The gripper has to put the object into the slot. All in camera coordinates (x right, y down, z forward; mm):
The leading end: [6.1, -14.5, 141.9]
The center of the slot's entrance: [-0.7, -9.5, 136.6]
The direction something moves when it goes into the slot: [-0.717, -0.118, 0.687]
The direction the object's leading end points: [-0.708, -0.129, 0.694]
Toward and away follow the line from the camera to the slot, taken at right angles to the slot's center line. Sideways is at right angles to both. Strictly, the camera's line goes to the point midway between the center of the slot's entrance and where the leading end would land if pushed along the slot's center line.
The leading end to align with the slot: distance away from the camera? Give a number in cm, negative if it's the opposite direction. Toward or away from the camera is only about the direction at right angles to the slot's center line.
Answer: -0.86

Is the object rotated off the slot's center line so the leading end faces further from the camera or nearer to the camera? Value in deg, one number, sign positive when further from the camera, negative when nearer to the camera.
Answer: 1

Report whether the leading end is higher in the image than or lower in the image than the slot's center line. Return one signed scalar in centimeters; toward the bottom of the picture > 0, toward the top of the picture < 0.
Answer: -0.50

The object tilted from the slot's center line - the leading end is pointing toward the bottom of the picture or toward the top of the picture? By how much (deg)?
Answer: 1° up
